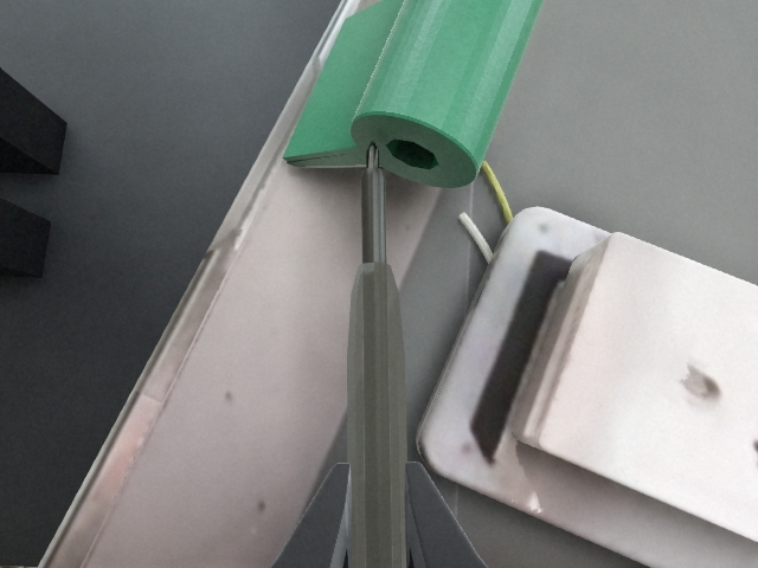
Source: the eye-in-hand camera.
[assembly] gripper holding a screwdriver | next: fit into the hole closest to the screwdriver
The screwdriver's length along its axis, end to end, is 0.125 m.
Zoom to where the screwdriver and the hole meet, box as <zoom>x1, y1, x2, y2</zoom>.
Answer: <zoom>270, 70, 470, 270</zoom>
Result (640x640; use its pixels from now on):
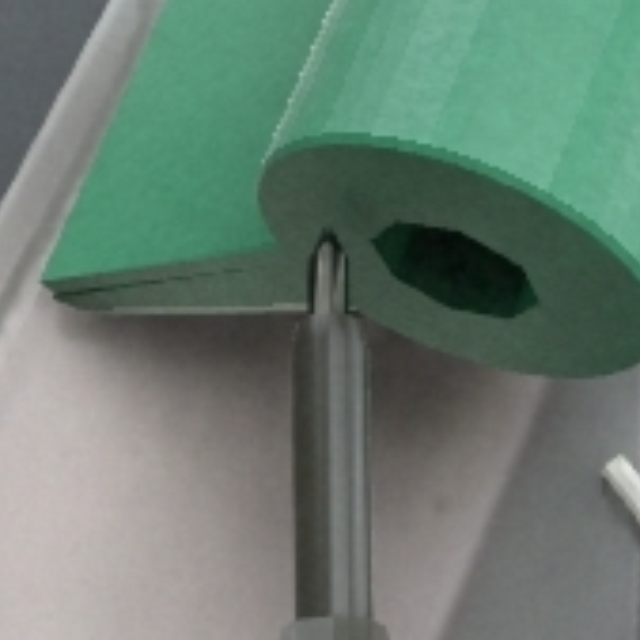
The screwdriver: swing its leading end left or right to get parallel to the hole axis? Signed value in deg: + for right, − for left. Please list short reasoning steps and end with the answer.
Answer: Leading end at (327, 220)
20 mm back along its center line: (331, 487)
If it were straight, that would be at (223, 468)
The difference has a component of 108.0 px right
At about 14.29 px/mm, that's 108.0 / 14.29 = 7.6 mm
Its rear end leans asin(7.6 / 20) = 22° that way, so its leading end points left
So: +22
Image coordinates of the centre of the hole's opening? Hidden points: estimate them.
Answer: (454, 271)
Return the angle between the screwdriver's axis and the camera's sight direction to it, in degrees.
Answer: 65
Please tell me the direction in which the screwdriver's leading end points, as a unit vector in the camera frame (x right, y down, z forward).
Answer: [-0.02, -0.98, 0.17]
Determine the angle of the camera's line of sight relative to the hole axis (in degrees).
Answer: 66
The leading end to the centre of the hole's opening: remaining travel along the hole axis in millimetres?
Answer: 0.4 mm
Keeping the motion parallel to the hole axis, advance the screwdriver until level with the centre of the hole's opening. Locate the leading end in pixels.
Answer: (329, 216)
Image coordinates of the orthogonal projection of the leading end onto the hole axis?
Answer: (453, 276)
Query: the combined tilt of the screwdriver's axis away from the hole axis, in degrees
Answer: 22
